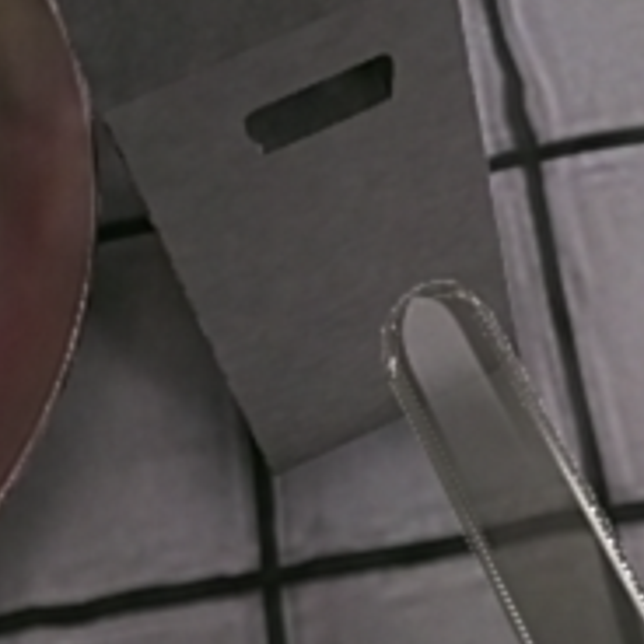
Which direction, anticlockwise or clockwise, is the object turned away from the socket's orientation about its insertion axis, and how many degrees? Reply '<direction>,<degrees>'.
anticlockwise,19
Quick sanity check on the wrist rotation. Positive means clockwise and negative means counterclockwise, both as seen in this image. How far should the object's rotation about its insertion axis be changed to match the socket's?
19°
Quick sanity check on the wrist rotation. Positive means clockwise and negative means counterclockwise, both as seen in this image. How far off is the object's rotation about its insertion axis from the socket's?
-19°
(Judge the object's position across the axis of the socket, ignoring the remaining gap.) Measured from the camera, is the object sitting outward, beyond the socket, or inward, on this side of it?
Outward
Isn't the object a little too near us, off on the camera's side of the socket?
No
